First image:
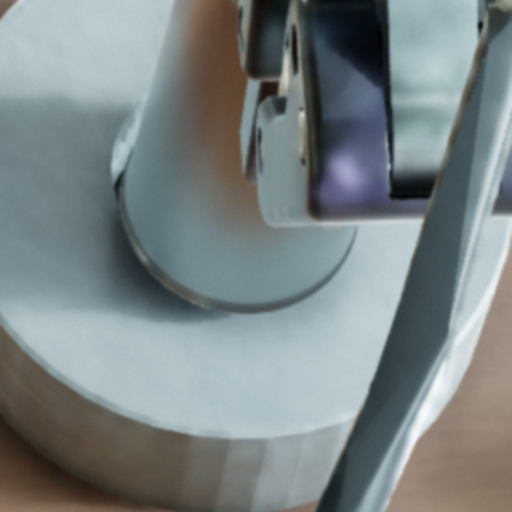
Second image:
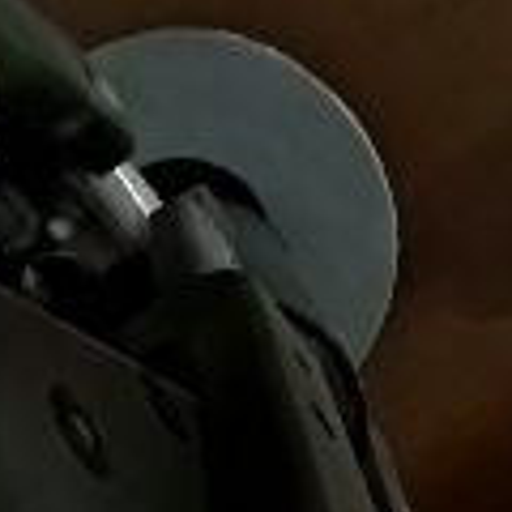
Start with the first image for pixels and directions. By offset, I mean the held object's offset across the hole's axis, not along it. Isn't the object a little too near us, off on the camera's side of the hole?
Yes
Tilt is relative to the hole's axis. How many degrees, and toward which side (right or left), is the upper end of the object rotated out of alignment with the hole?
3° to the right
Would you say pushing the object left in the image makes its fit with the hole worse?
No
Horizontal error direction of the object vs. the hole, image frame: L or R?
R
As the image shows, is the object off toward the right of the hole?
Yes
